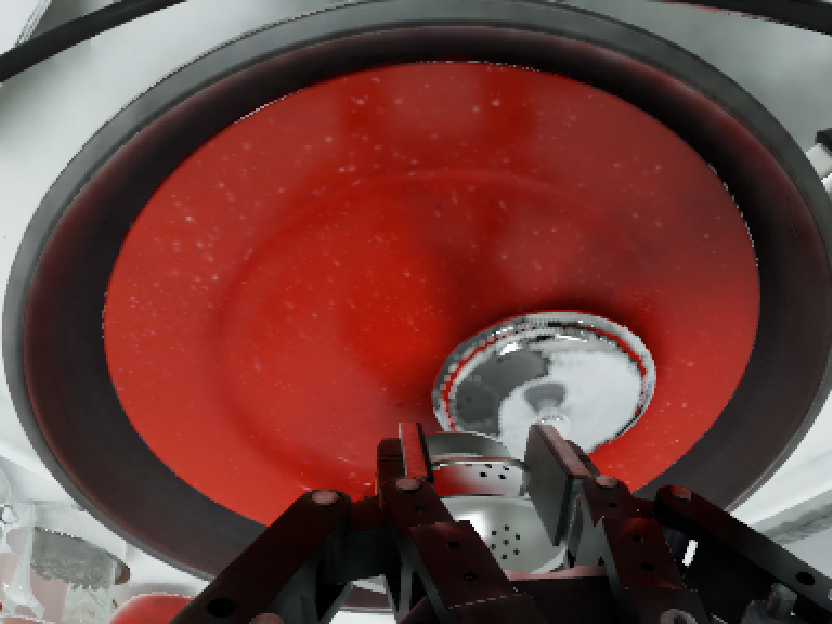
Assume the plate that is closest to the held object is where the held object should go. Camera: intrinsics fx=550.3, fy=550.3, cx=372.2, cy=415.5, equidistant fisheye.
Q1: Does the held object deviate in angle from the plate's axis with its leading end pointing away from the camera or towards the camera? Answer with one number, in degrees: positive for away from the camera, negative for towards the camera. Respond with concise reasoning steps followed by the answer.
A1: If it were straight, the held object would be seen about 57° from end-on
It's seen about 59° from end-on
Its back end leans 59 - 57 = 2° away from the camera, so its leading end points towards the camera
Answer: -2
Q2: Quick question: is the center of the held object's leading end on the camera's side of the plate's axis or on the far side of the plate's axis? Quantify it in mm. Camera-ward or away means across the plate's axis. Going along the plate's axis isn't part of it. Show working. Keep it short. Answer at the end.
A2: Leading end at (446, 468), plate at (443, 406)
Gap along the axis ≈ 6.7 mm
Pushed straight in, it lands at (444, 455)
Its miss has a component of 48.3 px away from the camera
Scale that way ≈ 1.46 px/mm
Offset = 48.3 / 1.46 = 33.1 mm
Answer: 33.1 mm to the far side
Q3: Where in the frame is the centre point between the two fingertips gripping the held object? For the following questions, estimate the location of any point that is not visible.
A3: (472, 451)
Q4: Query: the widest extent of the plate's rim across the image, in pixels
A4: 639
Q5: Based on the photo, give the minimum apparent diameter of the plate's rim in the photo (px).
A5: 466
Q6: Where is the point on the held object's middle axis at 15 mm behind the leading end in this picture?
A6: (448, 499)
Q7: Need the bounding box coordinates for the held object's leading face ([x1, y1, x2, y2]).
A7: [379, 430, 511, 499]
